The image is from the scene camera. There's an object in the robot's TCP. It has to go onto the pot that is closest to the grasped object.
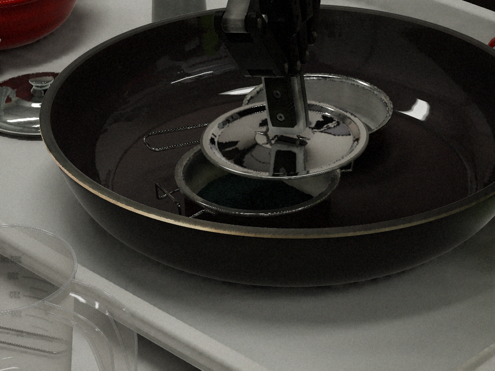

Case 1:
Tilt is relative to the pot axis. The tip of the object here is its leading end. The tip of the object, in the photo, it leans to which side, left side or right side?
right
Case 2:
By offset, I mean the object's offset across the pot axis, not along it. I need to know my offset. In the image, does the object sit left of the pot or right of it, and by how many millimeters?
Right of it, 16.0 mm
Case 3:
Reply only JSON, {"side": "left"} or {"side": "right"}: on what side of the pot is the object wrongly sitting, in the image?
{"side": "right"}
